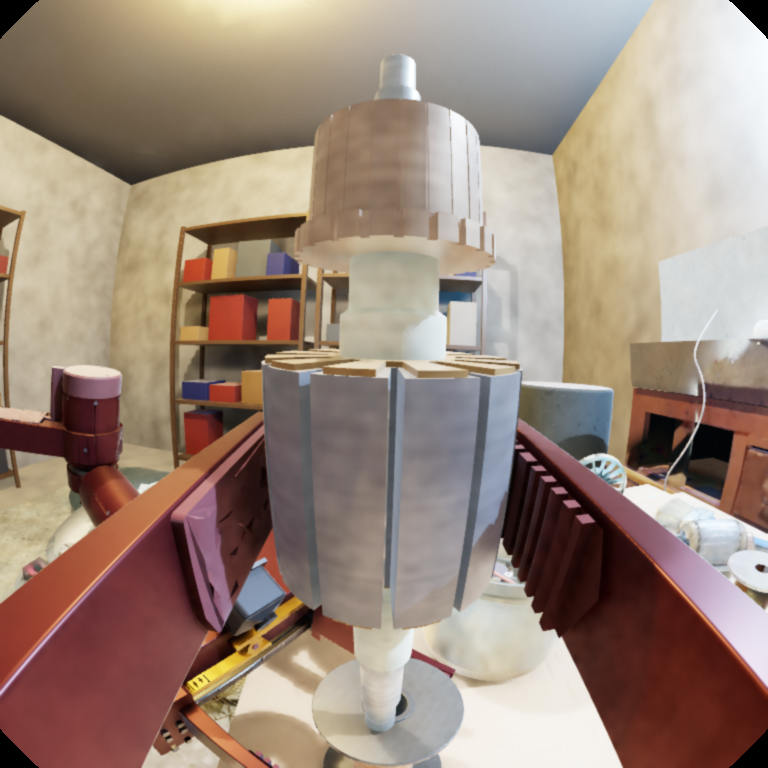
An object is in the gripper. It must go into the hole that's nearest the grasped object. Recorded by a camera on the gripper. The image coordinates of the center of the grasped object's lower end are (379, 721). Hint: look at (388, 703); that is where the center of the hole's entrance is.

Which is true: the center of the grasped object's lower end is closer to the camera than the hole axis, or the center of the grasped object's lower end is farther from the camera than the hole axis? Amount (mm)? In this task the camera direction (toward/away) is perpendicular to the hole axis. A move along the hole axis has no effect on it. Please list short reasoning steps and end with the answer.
Lower end at (379, 721), hole at (388, 703)
Gap along the axis ≈ 1.5 mm
Pushed straight in, it lands at (379, 723)
Its miss has a component of 20.3 px closer to the camera
Scale that way ≈ 2.06 px/mm
Offset = 20.3 / 2.06 = 9.9 mm
So: 9.9 mm closer

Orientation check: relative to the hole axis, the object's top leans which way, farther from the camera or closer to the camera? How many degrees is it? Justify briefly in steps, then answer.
If it were straight, the object would be seen about 32° from end-on
It's seen about 27° from end-on
Its top leans 32 - 27 = 5° closer to the camera, so its lower end points farther from the camera
So: 5 degrees closer
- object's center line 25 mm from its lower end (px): (381, 687)
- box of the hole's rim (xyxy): [369, 689, 407, 717]
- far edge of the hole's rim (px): (389, 689)
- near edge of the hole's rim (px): (387, 717)
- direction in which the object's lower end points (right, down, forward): [-0.02, 0.99, 0.15]
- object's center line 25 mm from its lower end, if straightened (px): (382, 682)
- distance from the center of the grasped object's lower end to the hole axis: 10.2 mm
